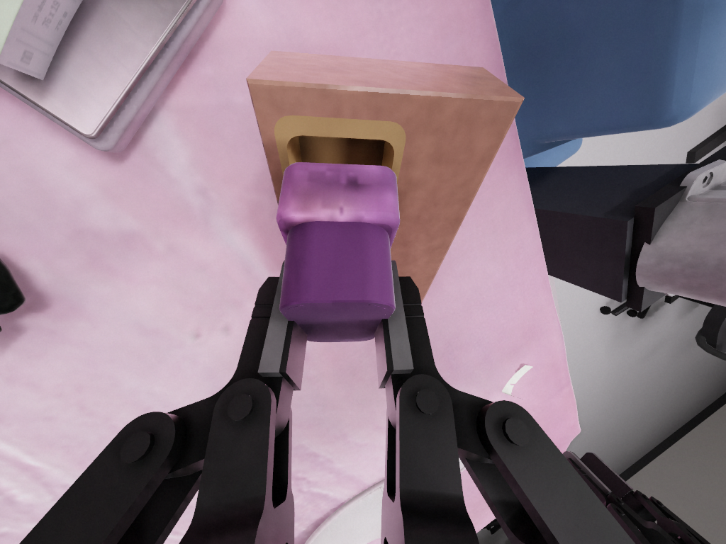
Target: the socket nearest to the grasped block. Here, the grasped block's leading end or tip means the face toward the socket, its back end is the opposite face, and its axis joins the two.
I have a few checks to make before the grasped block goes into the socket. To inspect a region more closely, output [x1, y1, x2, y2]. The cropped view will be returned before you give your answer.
[200, 50, 570, 420]
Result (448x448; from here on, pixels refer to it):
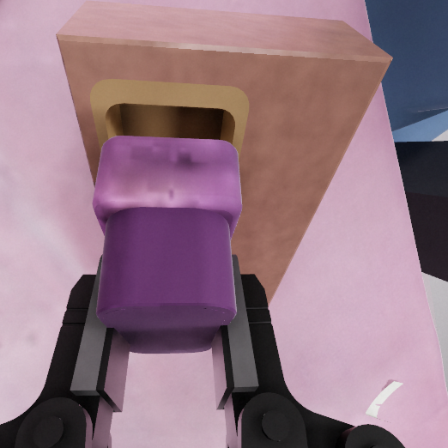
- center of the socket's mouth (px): (171, 204)
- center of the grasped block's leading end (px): (171, 214)
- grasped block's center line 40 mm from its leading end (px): (170, 337)
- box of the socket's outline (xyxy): [102, 102, 238, 264]
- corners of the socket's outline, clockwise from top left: (102, 102), (238, 109), (211, 264), (130, 263)
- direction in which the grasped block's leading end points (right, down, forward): [-0.03, -0.91, 0.41]
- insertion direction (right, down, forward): [-0.04, -0.79, 0.62]
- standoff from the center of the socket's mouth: 8.8 mm
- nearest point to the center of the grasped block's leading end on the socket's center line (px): (171, 221)
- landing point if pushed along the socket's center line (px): (171, 197)
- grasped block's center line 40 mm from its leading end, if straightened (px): (169, 325)
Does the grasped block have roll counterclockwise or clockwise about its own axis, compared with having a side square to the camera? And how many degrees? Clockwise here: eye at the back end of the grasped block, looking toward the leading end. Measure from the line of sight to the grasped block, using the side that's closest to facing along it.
0°
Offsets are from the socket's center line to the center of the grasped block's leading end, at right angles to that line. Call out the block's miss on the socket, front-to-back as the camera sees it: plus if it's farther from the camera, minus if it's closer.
-3.4 mm
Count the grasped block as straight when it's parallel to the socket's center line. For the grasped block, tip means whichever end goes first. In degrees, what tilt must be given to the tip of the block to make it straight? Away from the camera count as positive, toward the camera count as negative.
+14°
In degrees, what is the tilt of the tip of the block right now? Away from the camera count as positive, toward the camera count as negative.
-14°
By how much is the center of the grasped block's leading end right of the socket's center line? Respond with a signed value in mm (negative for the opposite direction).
+0.1
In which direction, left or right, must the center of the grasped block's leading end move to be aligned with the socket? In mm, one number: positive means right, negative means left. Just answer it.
-0.1
